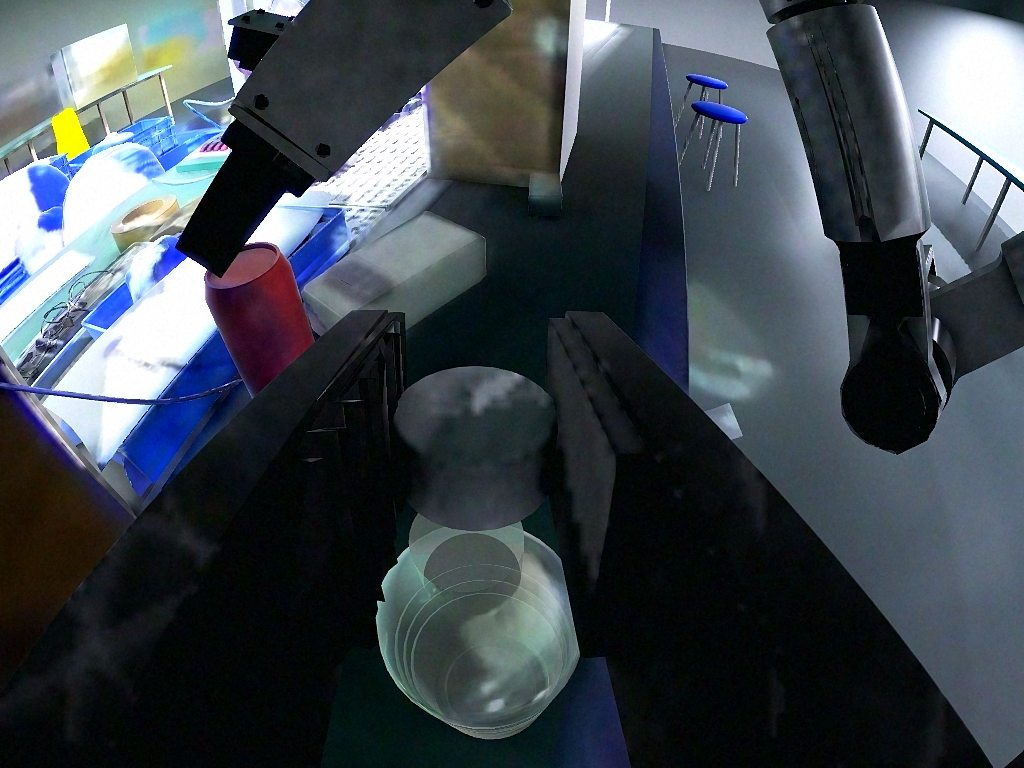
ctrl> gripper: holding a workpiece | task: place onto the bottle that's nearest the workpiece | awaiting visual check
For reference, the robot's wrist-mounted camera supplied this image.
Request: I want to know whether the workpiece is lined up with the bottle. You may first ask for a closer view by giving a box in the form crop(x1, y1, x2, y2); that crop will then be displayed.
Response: crop(360, 360, 640, 640)
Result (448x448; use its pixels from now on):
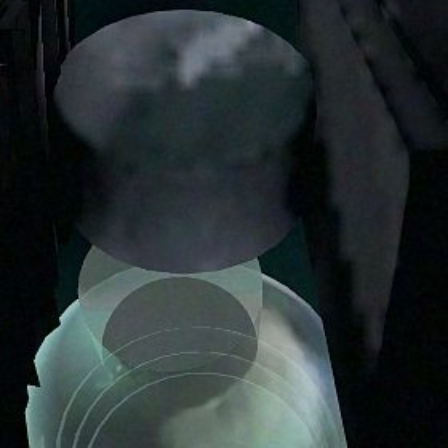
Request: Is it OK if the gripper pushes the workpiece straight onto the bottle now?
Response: Not yet. Tilt the workpiece's rear end 3° left and 13° towards the camera, pivoting on its leading end. Move the workpiece 3 mm left and 3 mm towards the camera. Then guide it straight on.
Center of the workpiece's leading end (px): (184, 185)
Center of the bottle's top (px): (170, 284)
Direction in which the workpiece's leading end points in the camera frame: [-0.04, 0.83, 0.55]
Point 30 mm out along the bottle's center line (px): (149, 137)
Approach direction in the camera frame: [-0.02, 0.68, 0.73]
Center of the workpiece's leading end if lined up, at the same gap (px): (159, 213)
